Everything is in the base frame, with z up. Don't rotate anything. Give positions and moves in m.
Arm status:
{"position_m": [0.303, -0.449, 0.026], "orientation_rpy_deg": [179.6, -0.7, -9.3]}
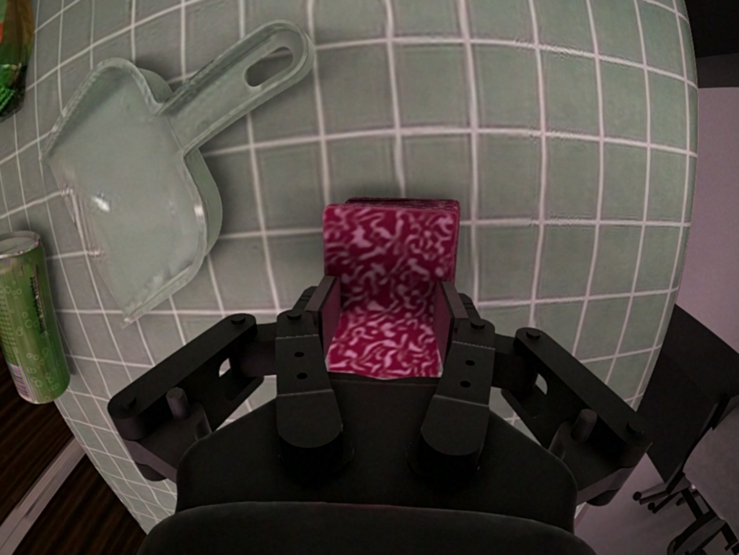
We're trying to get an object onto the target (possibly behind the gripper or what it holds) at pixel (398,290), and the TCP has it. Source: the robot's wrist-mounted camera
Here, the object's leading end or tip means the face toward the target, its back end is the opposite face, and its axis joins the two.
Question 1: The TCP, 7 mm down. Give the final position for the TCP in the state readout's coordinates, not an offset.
[0.303, -0.449, 0.019]
